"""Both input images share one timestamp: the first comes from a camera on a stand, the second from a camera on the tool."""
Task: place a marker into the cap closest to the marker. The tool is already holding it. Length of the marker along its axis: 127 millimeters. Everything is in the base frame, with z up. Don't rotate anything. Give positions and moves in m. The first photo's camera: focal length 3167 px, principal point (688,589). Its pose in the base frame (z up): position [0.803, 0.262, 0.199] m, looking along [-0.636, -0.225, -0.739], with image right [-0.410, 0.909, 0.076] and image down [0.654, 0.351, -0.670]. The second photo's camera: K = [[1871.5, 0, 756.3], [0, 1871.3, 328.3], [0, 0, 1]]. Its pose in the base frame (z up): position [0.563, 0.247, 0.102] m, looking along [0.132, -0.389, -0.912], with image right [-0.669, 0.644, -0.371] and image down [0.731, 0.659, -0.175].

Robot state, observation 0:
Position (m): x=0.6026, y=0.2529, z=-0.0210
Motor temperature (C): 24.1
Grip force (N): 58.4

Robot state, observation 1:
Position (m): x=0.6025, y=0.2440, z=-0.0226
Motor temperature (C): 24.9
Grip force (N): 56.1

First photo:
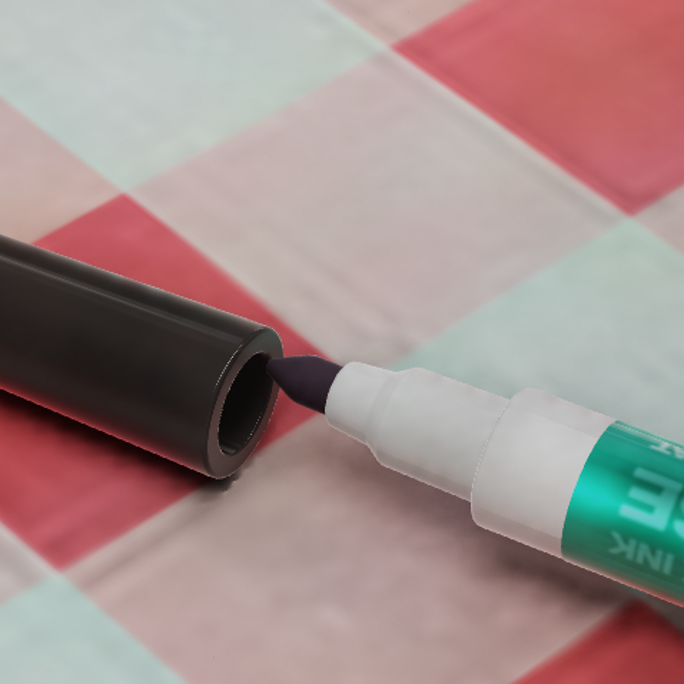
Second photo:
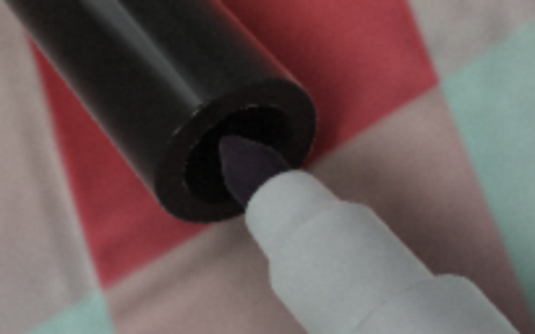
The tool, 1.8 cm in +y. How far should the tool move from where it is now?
x=0.0000, y=0.0180, z=0.0000
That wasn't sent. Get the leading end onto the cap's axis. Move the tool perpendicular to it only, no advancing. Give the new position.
x=0.6040, y=0.2440, z=-0.0277
